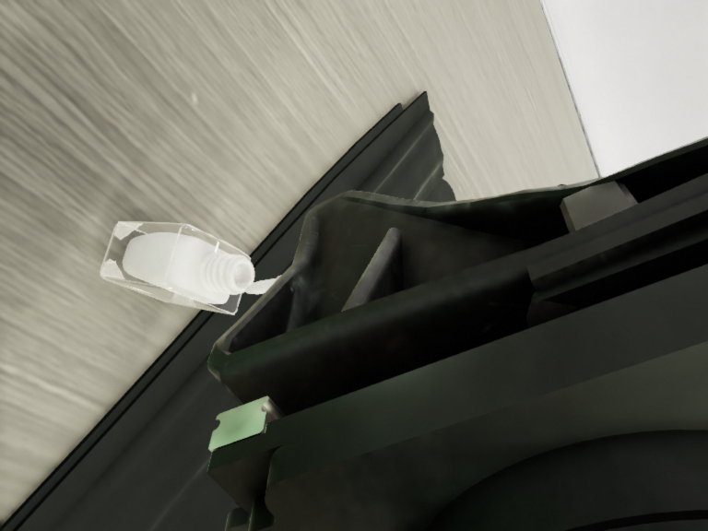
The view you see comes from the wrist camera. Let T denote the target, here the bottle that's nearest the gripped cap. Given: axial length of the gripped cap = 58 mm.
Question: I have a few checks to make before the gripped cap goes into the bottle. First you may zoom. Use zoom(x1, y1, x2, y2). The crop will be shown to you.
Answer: zoom(190, 250, 290, 350)
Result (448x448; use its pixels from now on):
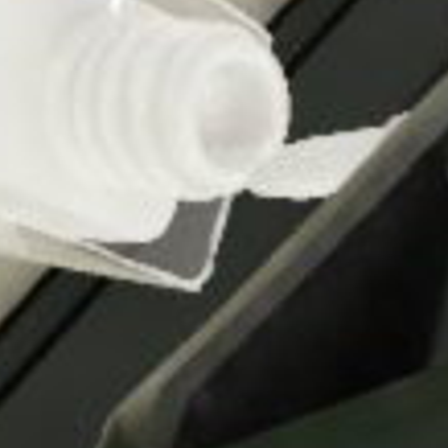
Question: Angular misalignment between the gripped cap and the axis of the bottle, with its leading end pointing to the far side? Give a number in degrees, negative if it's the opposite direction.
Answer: -1.2
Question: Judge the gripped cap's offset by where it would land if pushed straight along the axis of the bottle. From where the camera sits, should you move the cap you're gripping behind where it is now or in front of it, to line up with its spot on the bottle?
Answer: Behind
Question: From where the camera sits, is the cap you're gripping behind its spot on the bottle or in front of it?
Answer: In front
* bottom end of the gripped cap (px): (257, 179)
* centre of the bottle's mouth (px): (237, 115)
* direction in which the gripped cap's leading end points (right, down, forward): [-0.84, 0.18, 0.52]
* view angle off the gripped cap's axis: 49.9°
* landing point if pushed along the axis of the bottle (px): (209, 172)
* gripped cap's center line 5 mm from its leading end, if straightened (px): (316, 187)
